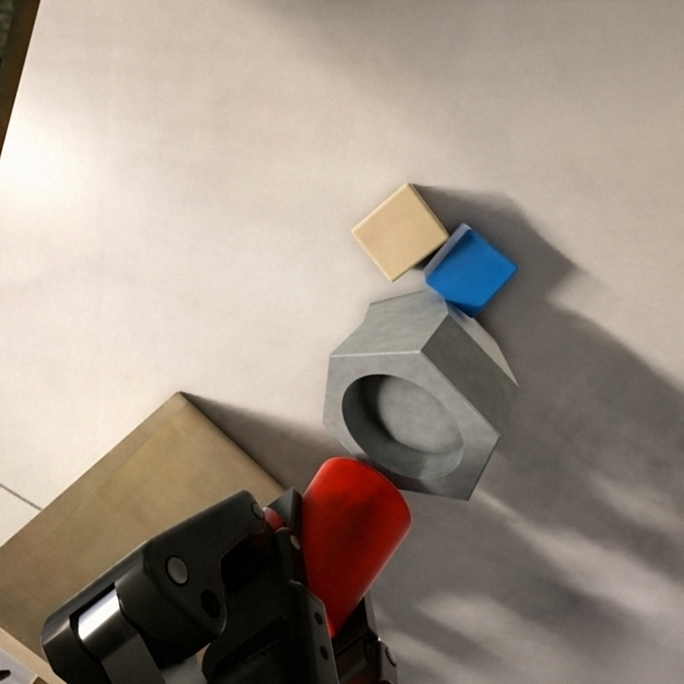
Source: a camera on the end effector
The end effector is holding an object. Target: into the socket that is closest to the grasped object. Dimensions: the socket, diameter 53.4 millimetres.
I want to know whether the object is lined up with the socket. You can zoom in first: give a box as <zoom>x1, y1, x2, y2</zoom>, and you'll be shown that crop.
<zoom>220, 280, 540, 600</zoom>
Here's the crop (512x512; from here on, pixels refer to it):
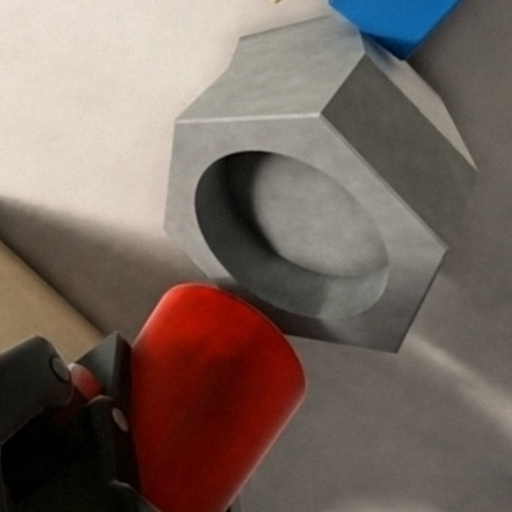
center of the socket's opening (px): (284, 238)
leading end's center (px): (232, 344)
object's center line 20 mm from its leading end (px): (194, 401)
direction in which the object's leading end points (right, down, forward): [0.54, -0.51, 0.67]
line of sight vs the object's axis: 61 degrees
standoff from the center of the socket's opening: 8.4 mm
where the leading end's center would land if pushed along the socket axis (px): (246, 323)

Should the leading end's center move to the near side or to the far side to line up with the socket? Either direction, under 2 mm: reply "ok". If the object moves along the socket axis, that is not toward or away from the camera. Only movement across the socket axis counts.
near side

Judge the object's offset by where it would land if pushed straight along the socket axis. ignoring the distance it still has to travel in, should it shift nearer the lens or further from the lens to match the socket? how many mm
nearer the lens, 40.9 mm

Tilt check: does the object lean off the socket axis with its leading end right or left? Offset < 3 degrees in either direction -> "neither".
neither

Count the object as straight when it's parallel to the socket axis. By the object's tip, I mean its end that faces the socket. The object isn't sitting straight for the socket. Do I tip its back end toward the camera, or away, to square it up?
Toward

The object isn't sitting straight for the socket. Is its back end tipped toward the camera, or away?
Away
